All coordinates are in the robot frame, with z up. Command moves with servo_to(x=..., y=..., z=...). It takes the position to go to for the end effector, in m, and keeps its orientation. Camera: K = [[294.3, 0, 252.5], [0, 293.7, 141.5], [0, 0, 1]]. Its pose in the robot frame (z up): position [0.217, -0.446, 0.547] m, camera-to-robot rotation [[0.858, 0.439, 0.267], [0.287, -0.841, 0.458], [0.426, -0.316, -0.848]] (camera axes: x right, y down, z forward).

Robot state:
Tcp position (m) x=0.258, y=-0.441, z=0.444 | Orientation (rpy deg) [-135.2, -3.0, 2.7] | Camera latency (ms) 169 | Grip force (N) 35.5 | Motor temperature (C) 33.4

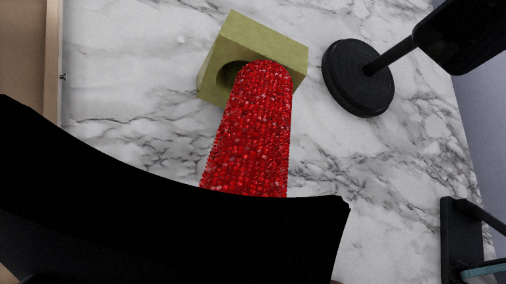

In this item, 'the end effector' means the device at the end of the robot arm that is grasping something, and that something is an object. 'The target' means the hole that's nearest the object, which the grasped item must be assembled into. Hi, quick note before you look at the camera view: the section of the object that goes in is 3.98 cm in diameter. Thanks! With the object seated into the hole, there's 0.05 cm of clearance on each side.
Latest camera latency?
169 ms

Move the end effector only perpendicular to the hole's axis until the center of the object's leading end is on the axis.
servo_to(x=0.248, y=-0.444, z=0.432)

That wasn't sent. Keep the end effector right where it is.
servo_to(x=0.258, y=-0.441, z=0.444)
